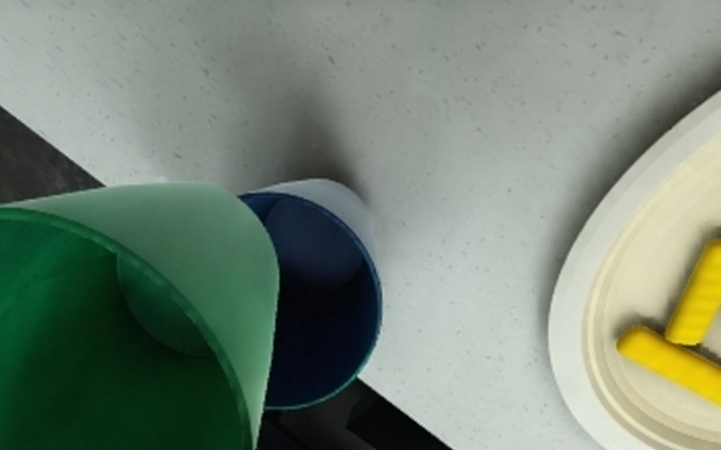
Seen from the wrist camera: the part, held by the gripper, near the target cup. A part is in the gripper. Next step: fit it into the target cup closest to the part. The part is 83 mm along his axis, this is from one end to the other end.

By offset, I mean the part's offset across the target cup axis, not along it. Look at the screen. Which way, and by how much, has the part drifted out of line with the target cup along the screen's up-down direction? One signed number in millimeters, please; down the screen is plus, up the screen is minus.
-23 mm
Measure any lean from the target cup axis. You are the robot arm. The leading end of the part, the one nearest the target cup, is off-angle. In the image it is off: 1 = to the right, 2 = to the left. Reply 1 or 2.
2
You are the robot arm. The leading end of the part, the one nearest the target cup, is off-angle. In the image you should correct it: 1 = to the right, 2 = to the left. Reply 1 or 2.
1
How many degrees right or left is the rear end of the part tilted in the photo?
2° right.
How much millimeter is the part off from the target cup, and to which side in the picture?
15 mm to the left
